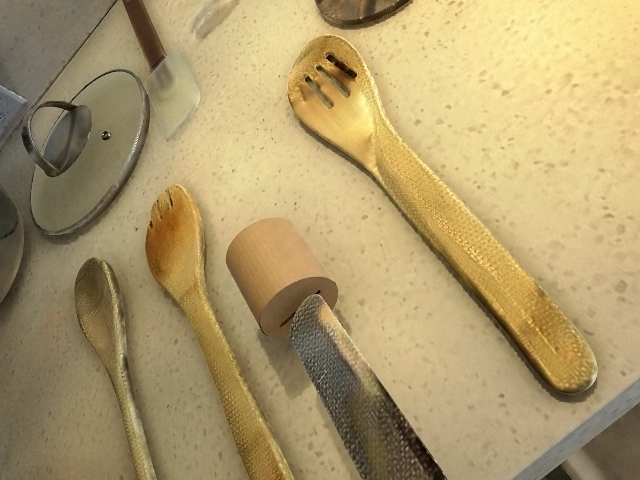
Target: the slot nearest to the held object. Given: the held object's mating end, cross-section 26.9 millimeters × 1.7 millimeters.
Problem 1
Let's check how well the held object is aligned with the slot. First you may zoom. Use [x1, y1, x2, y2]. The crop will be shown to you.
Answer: [190, 240, 420, 470]
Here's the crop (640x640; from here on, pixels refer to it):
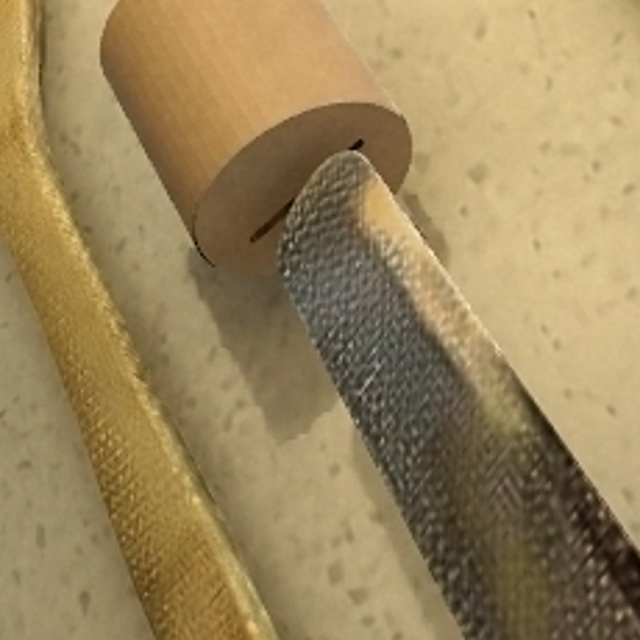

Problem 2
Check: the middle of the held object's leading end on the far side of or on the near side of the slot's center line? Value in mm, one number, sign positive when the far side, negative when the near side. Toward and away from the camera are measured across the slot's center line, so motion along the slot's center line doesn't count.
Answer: -6

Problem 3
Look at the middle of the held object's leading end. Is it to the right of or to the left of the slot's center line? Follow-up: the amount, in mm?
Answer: 0 mm

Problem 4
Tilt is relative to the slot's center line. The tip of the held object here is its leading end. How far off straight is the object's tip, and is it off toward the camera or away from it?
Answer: 19°, away from the camera

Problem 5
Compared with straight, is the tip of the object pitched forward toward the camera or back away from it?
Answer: The tip is pitched back away from the camera.

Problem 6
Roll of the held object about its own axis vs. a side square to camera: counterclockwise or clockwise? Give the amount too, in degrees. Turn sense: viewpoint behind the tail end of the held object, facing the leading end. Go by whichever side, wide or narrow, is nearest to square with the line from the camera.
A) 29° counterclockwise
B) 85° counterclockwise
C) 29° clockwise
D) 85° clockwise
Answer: A

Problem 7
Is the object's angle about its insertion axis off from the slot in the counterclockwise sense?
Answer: Yes.

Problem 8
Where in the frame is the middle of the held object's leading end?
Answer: (304, 190)

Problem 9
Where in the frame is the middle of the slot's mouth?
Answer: (306, 191)

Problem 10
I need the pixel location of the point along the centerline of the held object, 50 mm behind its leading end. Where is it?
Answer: (409, 357)

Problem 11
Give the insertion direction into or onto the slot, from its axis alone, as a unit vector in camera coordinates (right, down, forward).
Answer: [-0.45, -0.62, 0.64]

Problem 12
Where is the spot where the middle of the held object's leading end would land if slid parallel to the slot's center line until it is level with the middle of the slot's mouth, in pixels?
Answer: (295, 176)
